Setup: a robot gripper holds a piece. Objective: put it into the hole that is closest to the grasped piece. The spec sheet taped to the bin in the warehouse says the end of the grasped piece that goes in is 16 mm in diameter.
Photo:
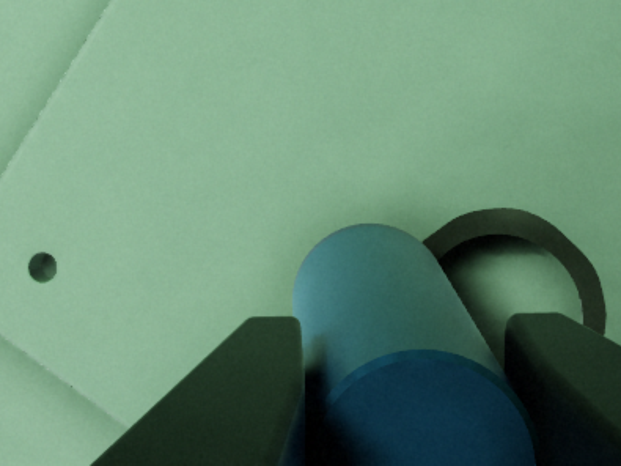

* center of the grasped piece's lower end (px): (369, 299)
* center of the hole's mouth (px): (499, 316)
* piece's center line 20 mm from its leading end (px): (385, 350)
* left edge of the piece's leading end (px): (291, 301)
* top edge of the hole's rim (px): (498, 233)
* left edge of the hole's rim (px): (417, 314)
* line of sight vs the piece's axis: 13.3 degrees
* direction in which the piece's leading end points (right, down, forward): [0.01, -0.01, 1.00]
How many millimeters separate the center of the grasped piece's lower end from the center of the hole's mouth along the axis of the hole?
Can't tell exactly when looking along the axis: probably 0 to 14 mm. A side view would help.
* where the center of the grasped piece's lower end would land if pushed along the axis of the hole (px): (375, 294)
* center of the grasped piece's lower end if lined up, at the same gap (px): (498, 323)
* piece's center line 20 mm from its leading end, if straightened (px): (344, 324)
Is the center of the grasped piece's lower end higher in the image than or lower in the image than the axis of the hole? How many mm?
2.1 mm higher
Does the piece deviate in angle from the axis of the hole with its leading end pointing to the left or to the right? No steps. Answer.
left
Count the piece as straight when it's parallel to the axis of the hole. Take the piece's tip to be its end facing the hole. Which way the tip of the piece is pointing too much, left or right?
It points too much to the left.
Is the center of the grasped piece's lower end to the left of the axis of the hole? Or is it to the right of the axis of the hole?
left
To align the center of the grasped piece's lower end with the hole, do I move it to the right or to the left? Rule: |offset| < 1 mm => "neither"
right
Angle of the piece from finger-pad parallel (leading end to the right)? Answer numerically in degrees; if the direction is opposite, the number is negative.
+0.1
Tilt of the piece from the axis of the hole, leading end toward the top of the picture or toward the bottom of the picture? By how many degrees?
6.6 degrees up
